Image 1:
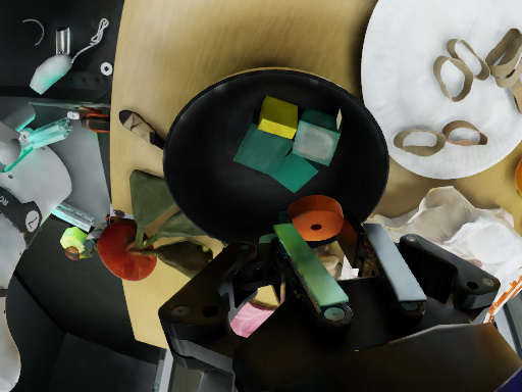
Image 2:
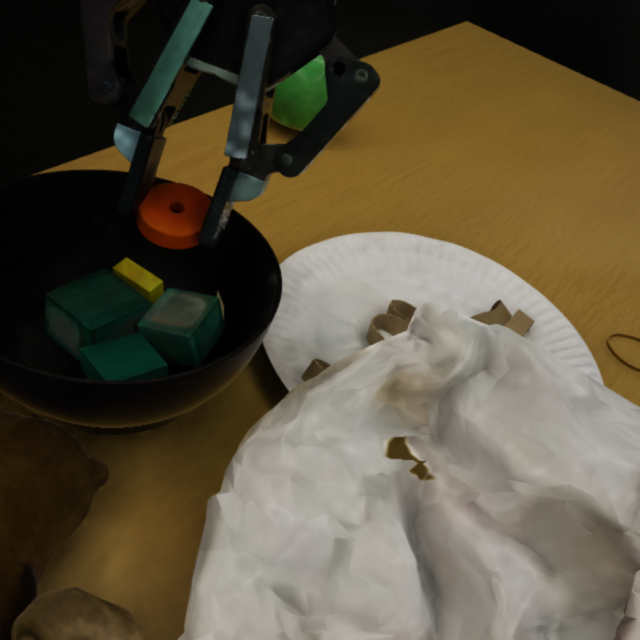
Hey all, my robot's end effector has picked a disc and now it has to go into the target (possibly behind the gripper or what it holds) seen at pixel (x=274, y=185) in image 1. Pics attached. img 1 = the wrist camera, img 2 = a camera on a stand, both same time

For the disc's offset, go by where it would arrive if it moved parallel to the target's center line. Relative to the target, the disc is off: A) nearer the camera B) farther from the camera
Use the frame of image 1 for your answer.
A
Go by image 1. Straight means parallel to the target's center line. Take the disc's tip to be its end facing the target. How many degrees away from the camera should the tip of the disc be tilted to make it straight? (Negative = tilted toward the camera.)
9°
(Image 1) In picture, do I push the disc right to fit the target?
No
